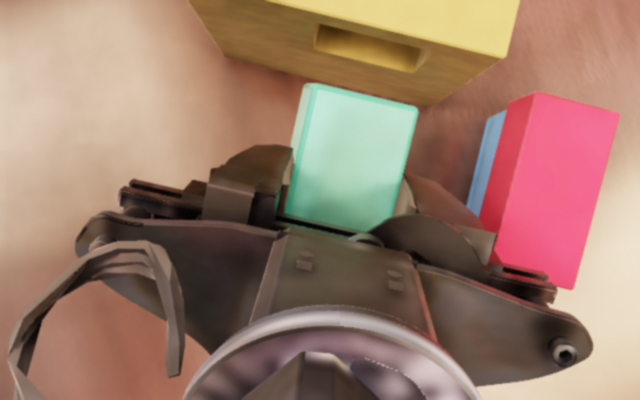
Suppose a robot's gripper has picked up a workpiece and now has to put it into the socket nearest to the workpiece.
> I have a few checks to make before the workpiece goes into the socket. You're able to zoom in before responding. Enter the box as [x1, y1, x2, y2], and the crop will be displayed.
[220, 0, 540, 320]
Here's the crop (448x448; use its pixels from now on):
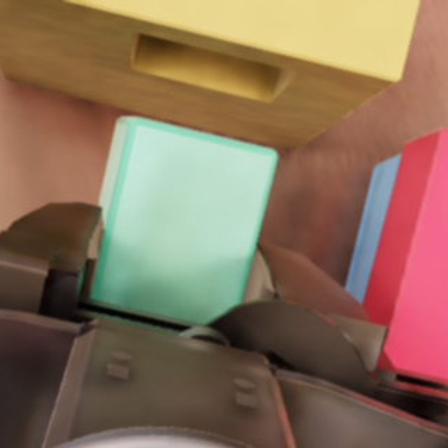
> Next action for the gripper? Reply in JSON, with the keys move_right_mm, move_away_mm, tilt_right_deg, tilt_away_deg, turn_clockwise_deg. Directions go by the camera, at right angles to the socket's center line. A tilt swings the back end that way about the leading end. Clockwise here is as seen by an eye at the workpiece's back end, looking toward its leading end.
{"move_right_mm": -0.1, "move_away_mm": 8.5, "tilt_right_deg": 0, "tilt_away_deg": -9, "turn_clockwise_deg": -8}
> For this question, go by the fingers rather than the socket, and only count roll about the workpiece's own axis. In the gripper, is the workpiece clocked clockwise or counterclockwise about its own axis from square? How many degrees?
8° clockwise
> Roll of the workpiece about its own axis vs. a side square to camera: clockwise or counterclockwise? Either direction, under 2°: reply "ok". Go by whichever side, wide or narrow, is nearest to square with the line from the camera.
Clockwise
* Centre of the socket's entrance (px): (207, 70)
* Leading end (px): (194, 131)
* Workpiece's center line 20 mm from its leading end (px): (171, 226)
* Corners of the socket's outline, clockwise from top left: (131, 31), (299, 72), (271, 103), (130, 69)
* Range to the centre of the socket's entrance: 18.4 cm
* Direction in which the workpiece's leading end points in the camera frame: [0.23, -0.96, -0.17]
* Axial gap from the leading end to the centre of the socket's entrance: 15 mm
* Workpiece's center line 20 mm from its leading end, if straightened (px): (171, 226)
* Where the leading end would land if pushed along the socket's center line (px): (210, 60)
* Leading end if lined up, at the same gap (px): (191, 137)
